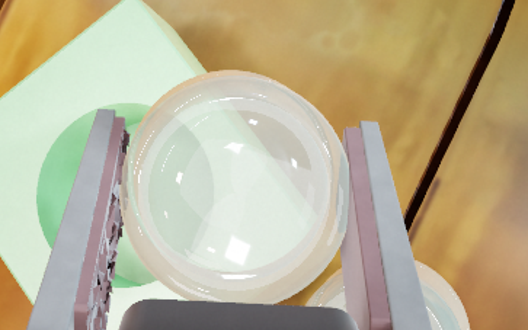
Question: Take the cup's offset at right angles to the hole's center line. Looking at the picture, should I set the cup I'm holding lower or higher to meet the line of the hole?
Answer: lower
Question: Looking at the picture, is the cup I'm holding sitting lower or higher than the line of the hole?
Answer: higher
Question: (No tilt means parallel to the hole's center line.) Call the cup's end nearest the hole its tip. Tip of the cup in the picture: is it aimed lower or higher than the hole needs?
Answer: higher
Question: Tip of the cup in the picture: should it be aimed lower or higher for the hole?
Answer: lower
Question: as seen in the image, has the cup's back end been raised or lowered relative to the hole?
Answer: it's been lowered.
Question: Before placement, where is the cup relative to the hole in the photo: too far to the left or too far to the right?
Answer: It's too far to the right.
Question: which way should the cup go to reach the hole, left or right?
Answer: left
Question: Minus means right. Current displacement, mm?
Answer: -36.7 mm
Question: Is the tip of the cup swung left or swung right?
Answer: It's swung left.
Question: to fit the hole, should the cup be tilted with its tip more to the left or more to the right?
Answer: right
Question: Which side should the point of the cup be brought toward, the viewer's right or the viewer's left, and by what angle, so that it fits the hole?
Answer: The viewer's right, 11°
